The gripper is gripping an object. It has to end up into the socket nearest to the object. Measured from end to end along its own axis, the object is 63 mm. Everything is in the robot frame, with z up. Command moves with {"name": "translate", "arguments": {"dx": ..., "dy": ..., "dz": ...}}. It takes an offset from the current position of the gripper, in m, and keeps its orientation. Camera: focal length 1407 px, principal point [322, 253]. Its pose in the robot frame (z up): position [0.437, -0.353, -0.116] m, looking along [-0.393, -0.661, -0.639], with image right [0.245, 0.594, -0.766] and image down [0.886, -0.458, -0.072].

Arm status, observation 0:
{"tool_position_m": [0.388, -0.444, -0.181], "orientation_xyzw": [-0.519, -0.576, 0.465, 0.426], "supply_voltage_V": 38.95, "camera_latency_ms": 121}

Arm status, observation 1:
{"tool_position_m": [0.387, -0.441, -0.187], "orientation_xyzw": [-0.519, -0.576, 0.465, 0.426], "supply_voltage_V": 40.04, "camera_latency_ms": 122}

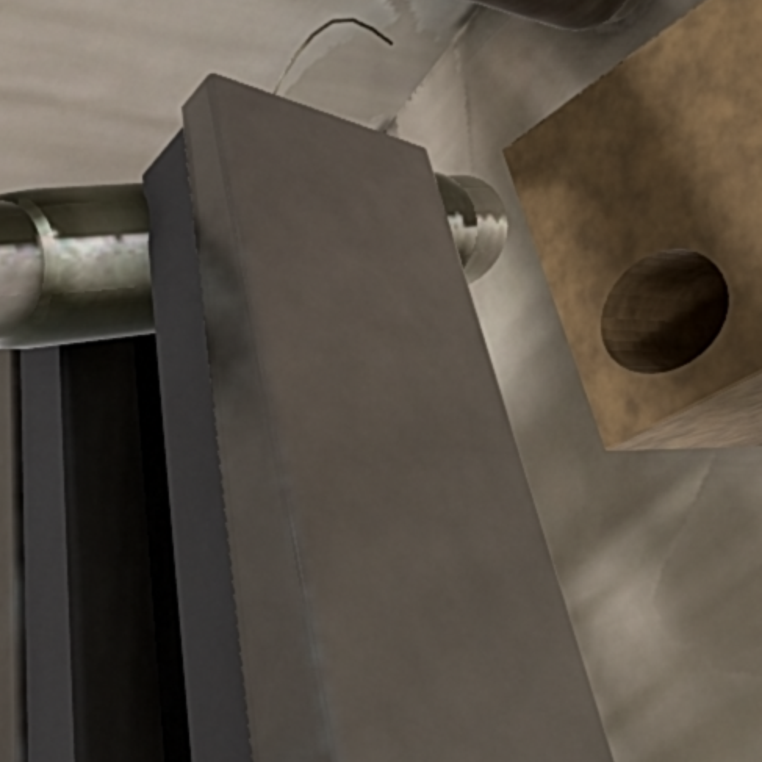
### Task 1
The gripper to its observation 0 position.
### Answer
{"name": "translate", "arguments": {"dx": 0.001, "dy": -0.003, "dz": 0.006}}

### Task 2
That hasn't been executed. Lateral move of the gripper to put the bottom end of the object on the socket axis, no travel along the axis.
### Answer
{"name": "translate", "arguments": {"dx": 0.009, "dy": 0.002, "dz": 0.000}}

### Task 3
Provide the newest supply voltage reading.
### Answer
40.04 V
